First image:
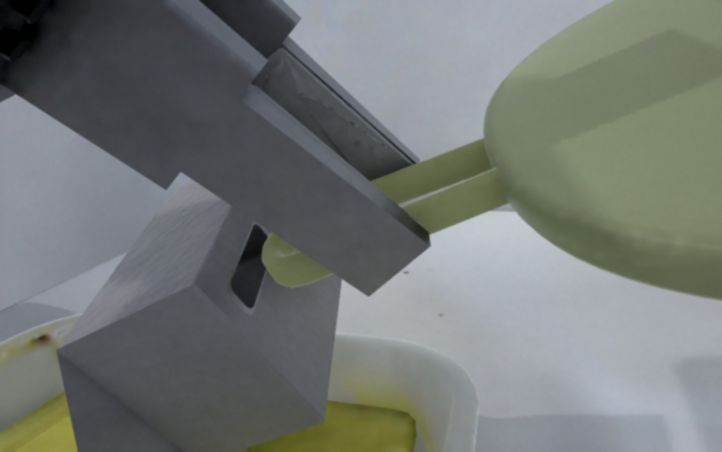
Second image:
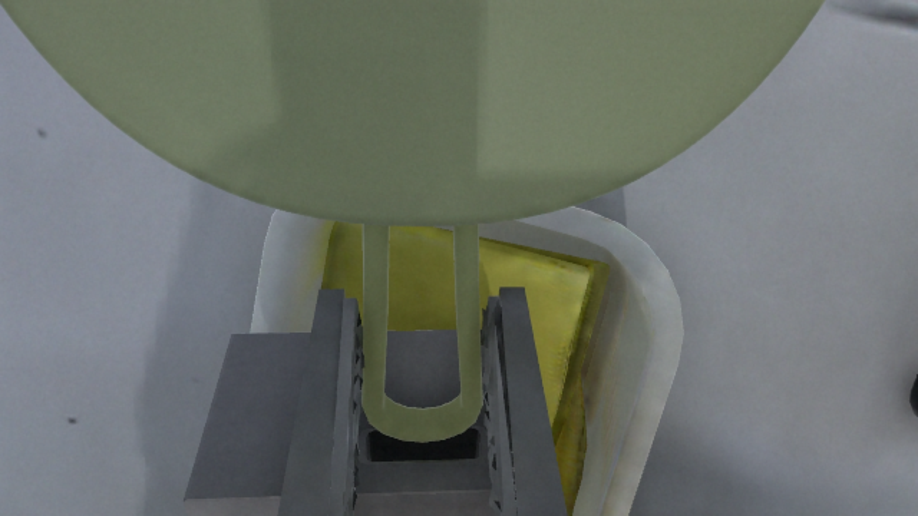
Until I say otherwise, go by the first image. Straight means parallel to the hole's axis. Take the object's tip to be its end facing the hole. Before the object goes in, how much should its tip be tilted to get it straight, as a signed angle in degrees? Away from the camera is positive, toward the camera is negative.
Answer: +2°

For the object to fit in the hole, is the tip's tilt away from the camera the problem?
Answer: No

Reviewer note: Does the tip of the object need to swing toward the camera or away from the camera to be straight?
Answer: The tip needs to swing 2° away from the camera.

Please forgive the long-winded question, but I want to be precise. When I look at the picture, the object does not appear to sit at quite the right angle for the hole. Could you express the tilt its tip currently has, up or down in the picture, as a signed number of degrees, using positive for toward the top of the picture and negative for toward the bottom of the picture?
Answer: +3°
